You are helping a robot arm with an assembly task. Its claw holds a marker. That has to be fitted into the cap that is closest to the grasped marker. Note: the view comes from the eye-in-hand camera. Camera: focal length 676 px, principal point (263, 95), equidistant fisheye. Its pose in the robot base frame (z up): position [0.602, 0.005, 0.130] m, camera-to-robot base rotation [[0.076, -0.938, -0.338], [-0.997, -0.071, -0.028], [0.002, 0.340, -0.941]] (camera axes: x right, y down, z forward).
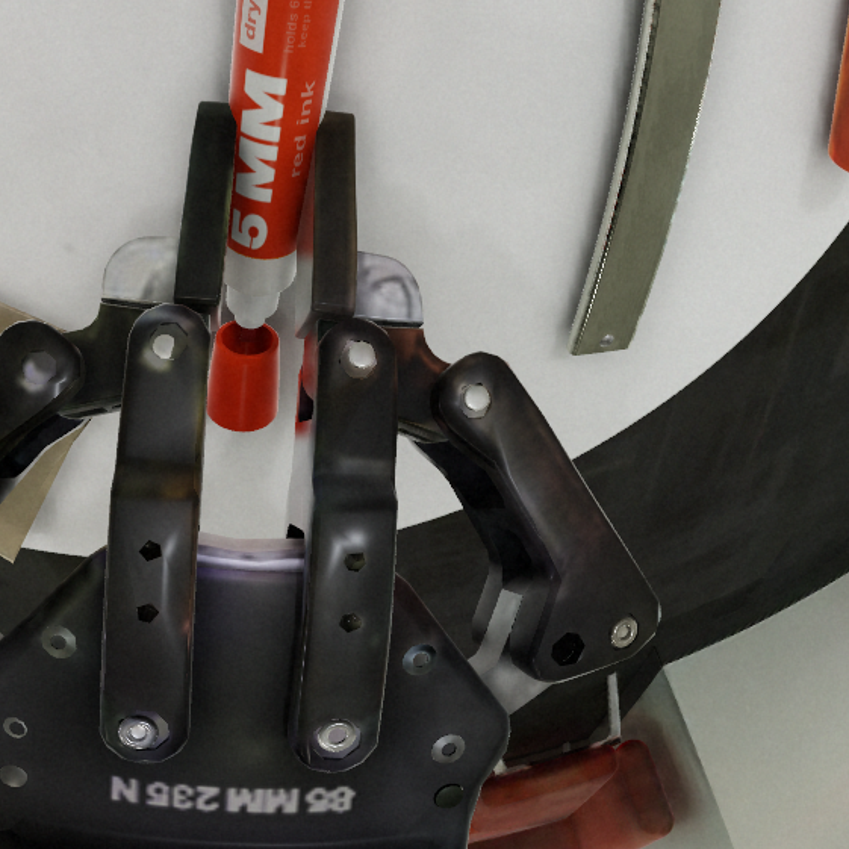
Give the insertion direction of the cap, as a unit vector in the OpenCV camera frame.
[-0.08, 0.94, 0.34]
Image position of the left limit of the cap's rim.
(221, 335)
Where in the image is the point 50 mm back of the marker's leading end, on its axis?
(271, 154)
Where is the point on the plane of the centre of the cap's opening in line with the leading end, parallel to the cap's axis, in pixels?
(247, 342)
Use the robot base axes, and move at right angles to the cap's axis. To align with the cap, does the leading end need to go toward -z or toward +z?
-z
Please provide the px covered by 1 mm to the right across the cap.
4.3
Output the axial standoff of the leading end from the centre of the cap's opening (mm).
2 mm
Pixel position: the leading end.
(247, 337)
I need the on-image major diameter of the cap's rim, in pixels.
52 px
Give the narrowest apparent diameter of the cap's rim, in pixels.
33 px
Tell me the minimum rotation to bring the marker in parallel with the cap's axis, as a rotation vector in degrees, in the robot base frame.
[0, 8, 1]
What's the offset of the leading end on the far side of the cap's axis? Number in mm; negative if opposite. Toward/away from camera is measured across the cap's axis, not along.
-2
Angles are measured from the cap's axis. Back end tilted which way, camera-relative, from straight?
Toward the camera.
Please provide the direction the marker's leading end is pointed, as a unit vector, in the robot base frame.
[-0.99, 0.03, -0.13]
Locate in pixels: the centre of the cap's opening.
(247, 338)
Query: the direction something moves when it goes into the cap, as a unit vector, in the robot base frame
[-1.00, 0.00, 0.00]
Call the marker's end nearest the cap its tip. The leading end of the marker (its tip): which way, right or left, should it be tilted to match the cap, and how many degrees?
Right, 2°
